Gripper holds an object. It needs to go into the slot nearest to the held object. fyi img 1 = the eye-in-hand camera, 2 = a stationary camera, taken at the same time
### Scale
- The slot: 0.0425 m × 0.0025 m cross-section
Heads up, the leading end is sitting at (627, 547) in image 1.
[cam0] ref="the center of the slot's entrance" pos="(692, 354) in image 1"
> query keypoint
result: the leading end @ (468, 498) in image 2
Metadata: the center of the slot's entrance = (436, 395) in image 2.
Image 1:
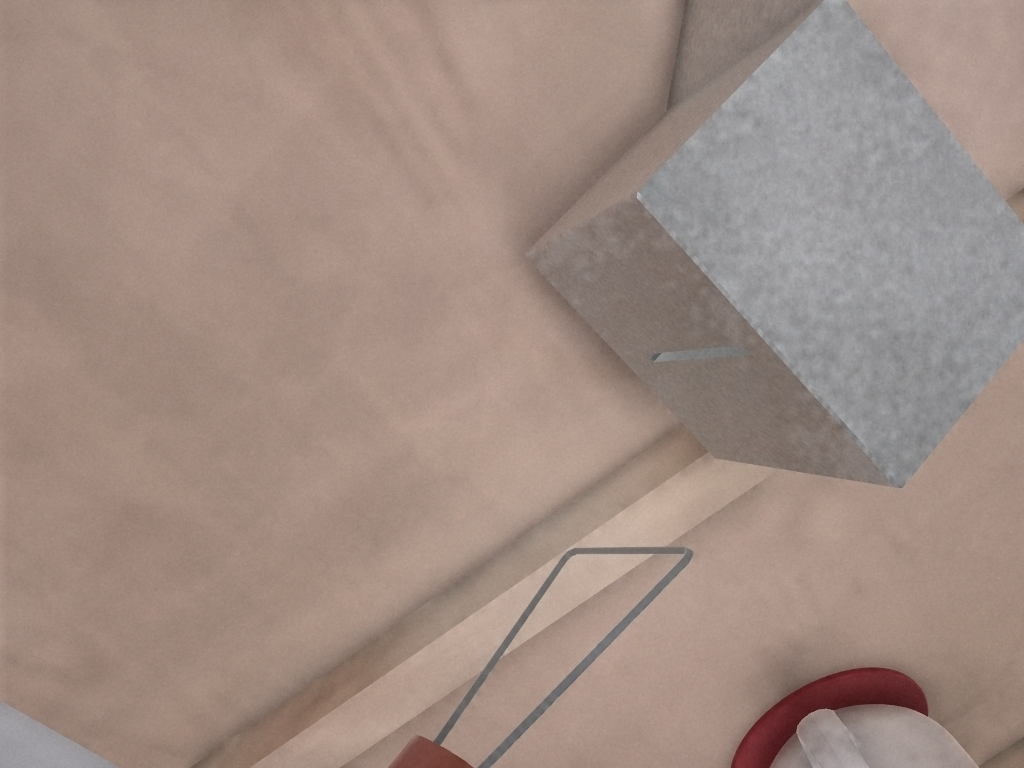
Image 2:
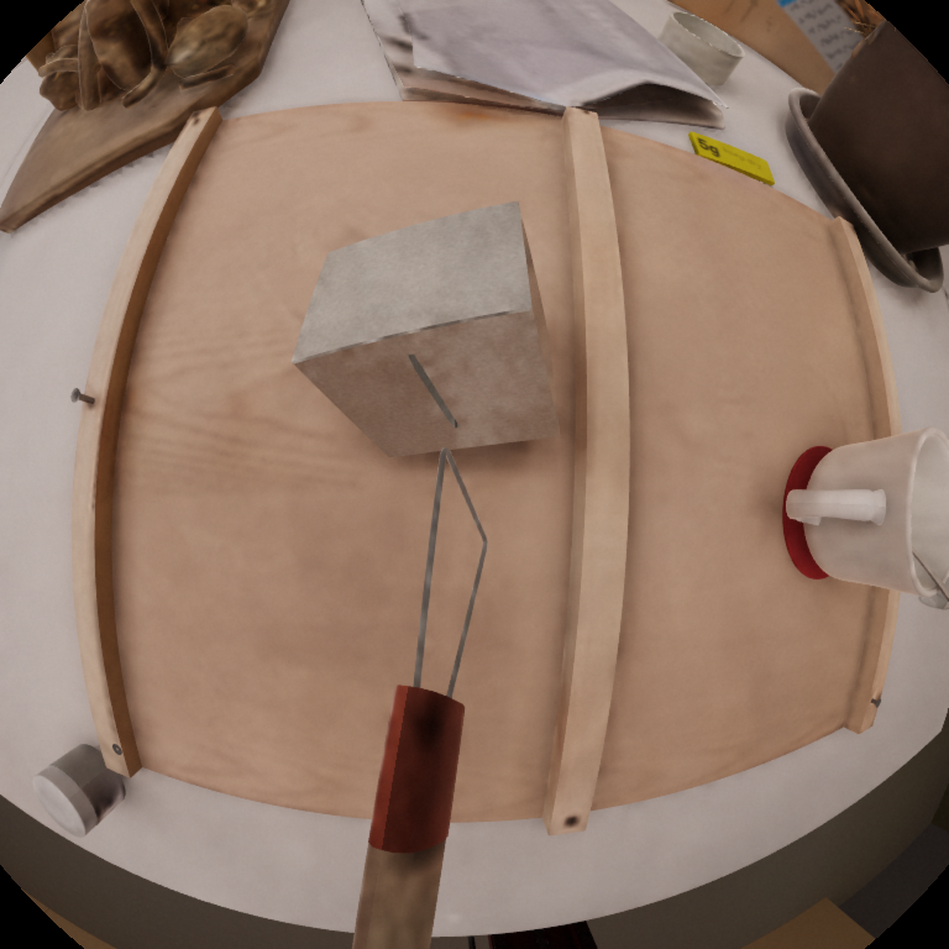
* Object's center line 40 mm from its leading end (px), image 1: (490, 723)
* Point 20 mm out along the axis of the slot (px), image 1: (626, 426)
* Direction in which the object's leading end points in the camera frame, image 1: [0.62, -0.64, 0.44]
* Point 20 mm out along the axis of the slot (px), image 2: (432, 453)
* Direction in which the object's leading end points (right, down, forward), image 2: [0.13, -0.79, 0.60]
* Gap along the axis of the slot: 37.9 mm
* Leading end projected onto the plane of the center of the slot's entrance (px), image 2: (470, 373)
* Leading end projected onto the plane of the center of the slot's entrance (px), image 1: (756, 402)
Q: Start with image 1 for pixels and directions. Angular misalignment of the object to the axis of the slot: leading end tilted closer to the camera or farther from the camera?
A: Farther
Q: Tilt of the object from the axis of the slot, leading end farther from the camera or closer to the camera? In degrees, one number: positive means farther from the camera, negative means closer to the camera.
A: 16
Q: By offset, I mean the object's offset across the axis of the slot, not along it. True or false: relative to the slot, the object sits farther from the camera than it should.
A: False
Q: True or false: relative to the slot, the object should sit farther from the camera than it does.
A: True
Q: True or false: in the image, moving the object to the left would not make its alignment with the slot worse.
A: True
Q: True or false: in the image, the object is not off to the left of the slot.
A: True
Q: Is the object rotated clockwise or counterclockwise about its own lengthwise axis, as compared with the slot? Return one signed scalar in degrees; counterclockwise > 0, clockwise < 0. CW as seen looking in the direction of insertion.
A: -1
